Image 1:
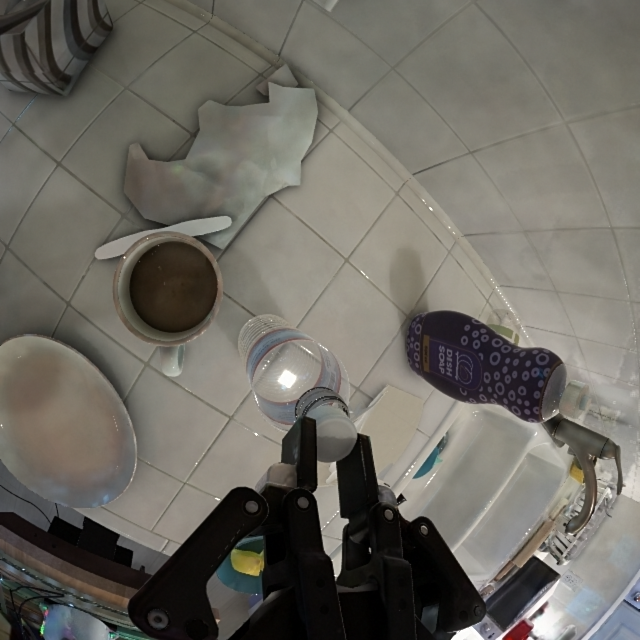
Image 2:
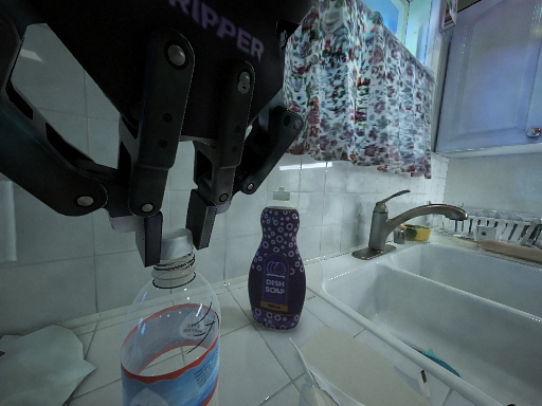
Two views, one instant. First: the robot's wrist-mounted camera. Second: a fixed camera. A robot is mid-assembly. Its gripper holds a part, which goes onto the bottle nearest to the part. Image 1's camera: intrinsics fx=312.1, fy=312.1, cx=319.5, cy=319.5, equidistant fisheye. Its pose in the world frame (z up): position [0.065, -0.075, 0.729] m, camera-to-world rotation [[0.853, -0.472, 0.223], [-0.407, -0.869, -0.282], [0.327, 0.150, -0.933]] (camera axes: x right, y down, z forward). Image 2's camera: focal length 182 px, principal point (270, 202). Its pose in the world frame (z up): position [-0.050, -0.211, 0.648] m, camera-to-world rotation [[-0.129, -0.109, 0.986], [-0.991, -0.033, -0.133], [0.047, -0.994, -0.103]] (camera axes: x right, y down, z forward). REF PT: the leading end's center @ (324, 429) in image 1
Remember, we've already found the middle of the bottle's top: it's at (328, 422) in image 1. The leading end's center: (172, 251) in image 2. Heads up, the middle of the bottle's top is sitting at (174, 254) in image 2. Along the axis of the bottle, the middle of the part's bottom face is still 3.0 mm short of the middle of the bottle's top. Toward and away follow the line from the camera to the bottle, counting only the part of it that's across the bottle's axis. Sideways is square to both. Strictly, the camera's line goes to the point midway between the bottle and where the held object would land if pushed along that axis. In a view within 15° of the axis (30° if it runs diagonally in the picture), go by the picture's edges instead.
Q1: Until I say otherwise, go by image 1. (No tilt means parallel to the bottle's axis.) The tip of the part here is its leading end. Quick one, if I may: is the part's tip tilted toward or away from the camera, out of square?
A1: Away
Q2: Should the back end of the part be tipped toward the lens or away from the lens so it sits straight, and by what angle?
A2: Away from the lens, 4°
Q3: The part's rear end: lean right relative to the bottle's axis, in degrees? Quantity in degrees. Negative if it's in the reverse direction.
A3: -1
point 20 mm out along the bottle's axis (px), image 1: (344, 441)
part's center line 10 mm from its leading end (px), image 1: (330, 438)
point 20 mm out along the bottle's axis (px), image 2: (174, 225)
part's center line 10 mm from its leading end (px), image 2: (171, 237)
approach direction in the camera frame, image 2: [-0.05, 0.99, 0.10]
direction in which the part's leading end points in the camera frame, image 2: [0.01, 0.99, 0.14]
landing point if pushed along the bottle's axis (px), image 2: (172, 256)
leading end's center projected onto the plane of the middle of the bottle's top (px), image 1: (322, 426)
